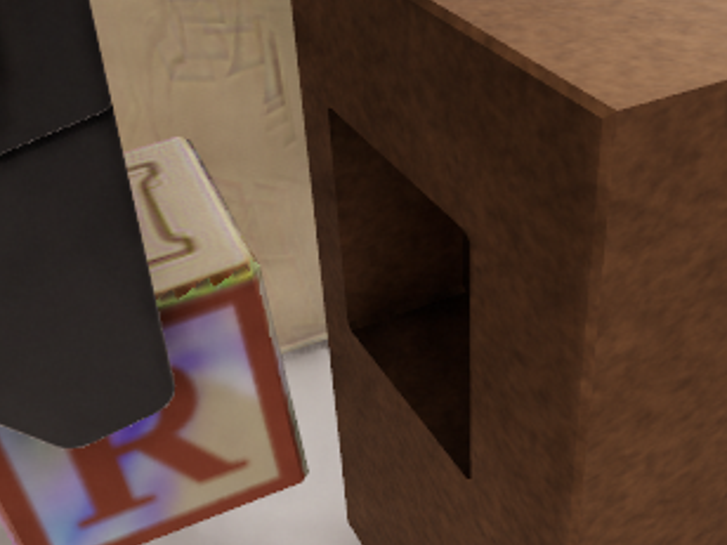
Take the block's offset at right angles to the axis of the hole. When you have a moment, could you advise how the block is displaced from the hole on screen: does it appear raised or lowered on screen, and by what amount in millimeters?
Raised, 4 mm
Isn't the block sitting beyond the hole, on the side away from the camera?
Yes
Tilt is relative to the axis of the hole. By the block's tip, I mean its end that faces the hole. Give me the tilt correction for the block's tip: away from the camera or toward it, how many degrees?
Away from the camera, 6°
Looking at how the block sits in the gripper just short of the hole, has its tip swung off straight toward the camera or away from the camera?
Its tip has swung 6° toward the camera.
